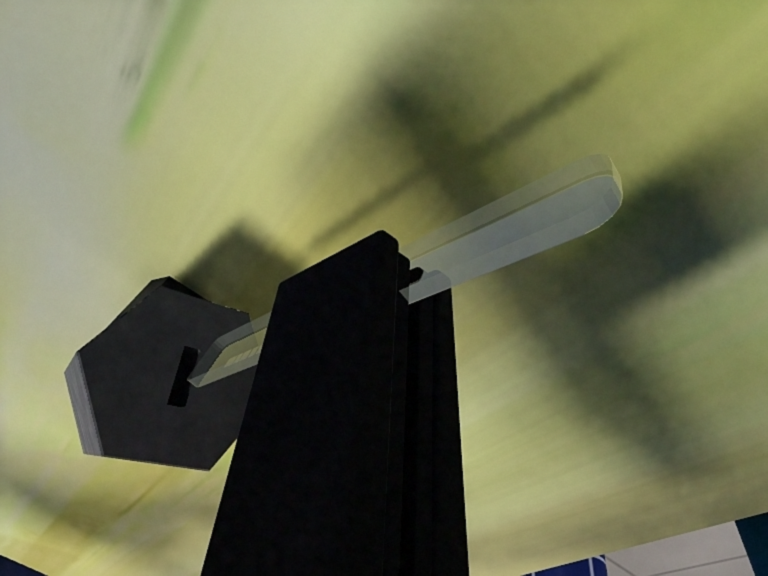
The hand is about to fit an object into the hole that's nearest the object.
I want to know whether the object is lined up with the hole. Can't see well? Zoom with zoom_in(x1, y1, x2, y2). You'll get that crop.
zoom_in(160, 300, 310, 450)
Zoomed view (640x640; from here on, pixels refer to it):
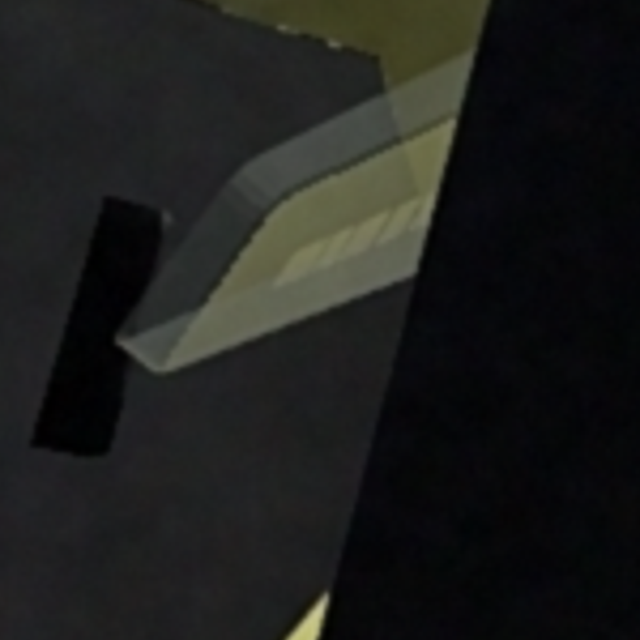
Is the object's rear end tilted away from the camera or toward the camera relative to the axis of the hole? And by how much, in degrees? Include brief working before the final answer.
If it were straight, the object would be seen about 18° from end-on
It's seen about 32° from end-on
Its rear end leans 32 - 18 = 14° away from the camera, so its leading end points toward the camera
Answer: away, 14°
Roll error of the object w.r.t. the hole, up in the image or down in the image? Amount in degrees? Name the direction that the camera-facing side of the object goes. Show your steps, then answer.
Across its leading end, its midline runs from (174, 253) to (215, 287)
Matched to the hole, that would run from (169, 262) to (219, 278)
So it's rolled about 23° up in the image
Answer: up, 23°
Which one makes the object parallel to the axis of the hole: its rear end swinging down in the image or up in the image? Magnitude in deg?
0°
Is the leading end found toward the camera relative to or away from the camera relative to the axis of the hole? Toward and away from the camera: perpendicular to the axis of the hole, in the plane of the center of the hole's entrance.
away
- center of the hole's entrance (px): (106, 326)
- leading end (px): (194, 270)
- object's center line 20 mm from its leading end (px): (418, 170)
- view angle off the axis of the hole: 15°
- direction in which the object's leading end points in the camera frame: [-0.73, 0.32, 0.60]
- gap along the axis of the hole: 8.5 mm
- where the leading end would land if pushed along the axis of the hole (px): (148, 290)
